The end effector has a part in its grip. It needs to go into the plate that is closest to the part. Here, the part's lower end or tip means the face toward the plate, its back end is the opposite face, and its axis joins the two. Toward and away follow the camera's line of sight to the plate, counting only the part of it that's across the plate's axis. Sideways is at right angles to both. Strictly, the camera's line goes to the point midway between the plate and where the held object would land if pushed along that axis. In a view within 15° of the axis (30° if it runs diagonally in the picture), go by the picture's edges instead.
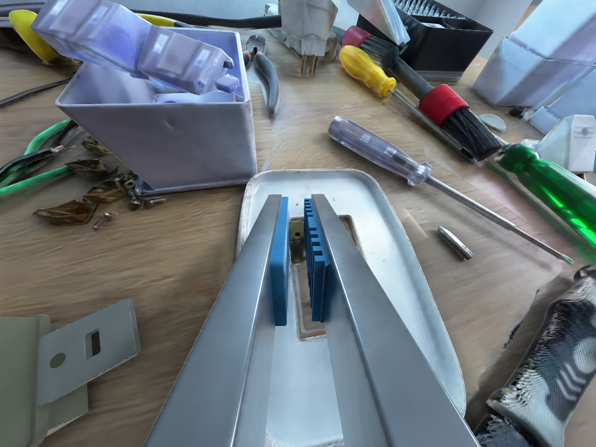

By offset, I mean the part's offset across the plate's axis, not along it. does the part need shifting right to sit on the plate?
yes
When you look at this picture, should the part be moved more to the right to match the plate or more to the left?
right
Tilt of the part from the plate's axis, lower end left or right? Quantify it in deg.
left, 1°
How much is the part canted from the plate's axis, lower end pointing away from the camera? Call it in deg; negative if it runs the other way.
+2
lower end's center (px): (296, 245)
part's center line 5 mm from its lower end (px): (297, 241)
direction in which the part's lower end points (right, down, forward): [-0.10, 0.45, 0.89]
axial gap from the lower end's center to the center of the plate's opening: 2.2 mm
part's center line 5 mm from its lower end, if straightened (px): (297, 241)
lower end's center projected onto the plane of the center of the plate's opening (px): (296, 246)
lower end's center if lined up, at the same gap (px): (334, 261)
